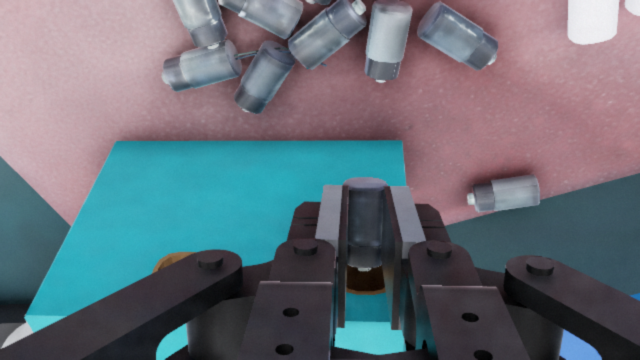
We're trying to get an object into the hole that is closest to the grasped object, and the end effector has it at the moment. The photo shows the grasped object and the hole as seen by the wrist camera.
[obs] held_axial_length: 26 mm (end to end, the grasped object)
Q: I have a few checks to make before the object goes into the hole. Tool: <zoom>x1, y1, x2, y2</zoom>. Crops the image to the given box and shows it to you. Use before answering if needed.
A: <zoom>290, 160, 490, 360</zoom>
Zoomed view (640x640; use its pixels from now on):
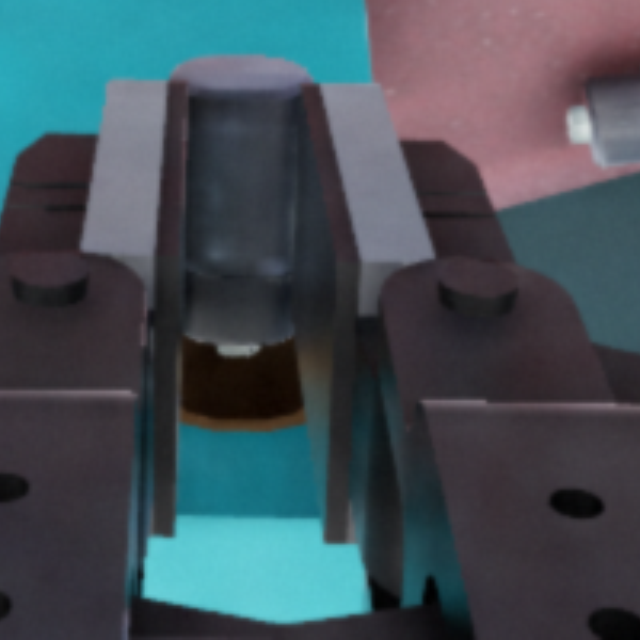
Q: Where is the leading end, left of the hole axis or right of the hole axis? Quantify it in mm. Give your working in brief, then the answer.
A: Leading end at (236, 348), hole at (240, 363)
Gap along the axis ≈ 2.5 mm
Pushed straight in, it lands at (236, 366)
Its miss has a component of 4.1 px left
Scale that way ≈ 11.01 px/mm
Offset = 4.1 / 11.01 = 0.4 mm
Answer: left, 0.4 mm
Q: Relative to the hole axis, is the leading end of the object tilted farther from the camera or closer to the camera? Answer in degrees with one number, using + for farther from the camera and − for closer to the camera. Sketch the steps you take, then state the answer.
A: If it were straight, the object would be seen about 40° from end-on
It's seen about 62° from end-on
Its back end leans 62 - 40 = 22° farther from the camera, so its leading end points closer to the camera
Answer: -22
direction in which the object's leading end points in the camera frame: [0.01, 0.94, 0.33]
